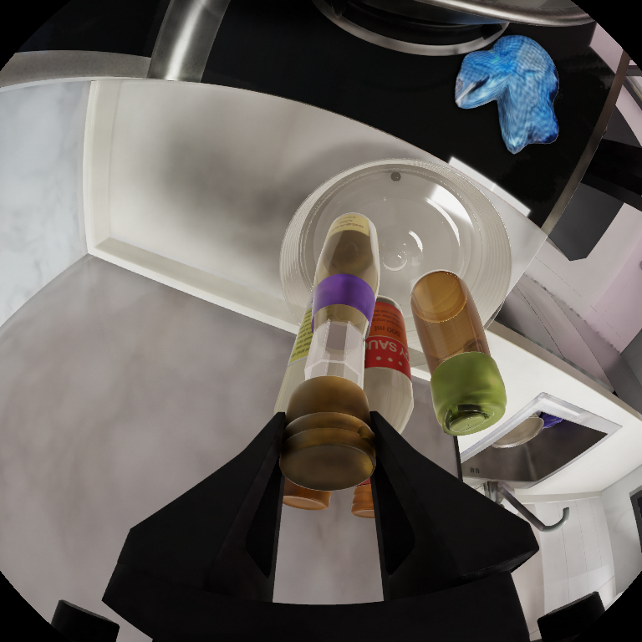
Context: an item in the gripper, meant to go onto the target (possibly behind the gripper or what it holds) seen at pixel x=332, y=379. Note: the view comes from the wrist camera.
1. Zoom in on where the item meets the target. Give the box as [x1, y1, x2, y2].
[230, 300, 450, 520]
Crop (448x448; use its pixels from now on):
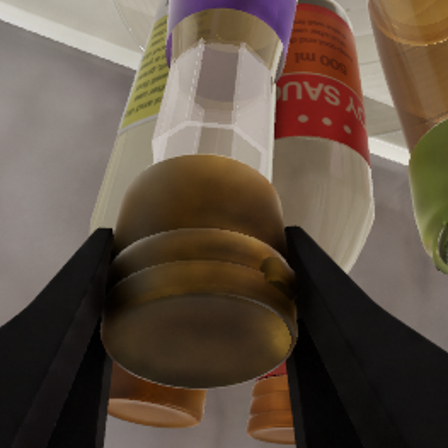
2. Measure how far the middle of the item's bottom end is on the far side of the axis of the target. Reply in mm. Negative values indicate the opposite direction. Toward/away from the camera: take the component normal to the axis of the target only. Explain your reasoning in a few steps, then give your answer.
Leading end at (200, 214), target at (209, 162)
Gap along the axis ≈ 17.3 mm
Pushed straight on, it lands at (209, 153)
Its miss has a component of 8.9 px nearer to the camera
Scale that way ≈ 2.79 px/mm
Offset = 8.9 / 2.79 = 3.2 mm
=> -3.2
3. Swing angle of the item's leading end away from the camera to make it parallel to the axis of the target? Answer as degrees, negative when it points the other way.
-11
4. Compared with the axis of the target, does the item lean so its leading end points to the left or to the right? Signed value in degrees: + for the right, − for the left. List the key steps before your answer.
Leading end at (200, 214)
30 mm back along its center line: (199, 332)
If it were straight, that would be at (178, 345)
The difference has a component of 17.8 px to the right
At about 5.72 px/mm, that's 17.8 / 5.72 = 3.1 mm
Its tail end leans asin(3.1 / 30) = 6° that way, so its leading end points to the left
=> -6
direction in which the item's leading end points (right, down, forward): [0.02, -0.46, 0.89]
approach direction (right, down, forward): [0.14, -0.61, 0.78]
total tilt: 13 degrees
